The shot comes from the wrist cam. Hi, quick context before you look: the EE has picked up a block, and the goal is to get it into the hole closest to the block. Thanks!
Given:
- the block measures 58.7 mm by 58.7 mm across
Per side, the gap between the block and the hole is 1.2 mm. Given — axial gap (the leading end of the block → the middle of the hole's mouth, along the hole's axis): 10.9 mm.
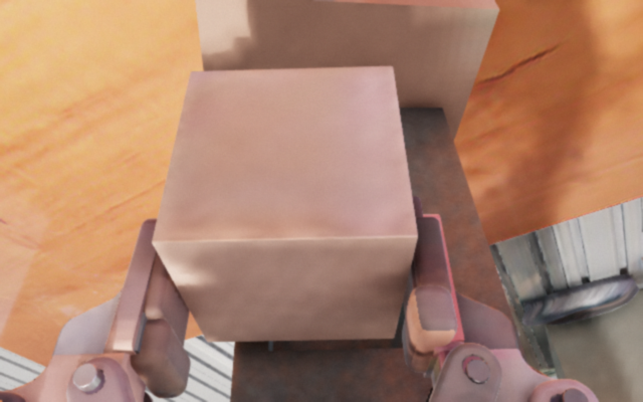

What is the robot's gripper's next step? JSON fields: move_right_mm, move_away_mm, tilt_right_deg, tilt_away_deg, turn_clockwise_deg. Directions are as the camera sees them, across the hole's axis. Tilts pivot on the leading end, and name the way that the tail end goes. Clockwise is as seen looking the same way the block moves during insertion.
{"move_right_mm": 19.0, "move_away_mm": 4.5, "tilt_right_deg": 3, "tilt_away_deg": 6, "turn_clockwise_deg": -2}
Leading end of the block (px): [301, 259]
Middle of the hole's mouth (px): [353, 271]
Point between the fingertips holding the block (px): [294, 218]
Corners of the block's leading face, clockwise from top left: [226, 194], [379, 190], [394, 339], [206, 342]
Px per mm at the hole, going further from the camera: 2.3
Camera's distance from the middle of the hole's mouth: 18.7 cm
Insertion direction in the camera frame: [-0.04, 0.67, 0.74]
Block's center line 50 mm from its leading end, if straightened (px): [304, 151]
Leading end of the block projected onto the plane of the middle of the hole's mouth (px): [301, 276]
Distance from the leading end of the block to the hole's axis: 19.5 mm
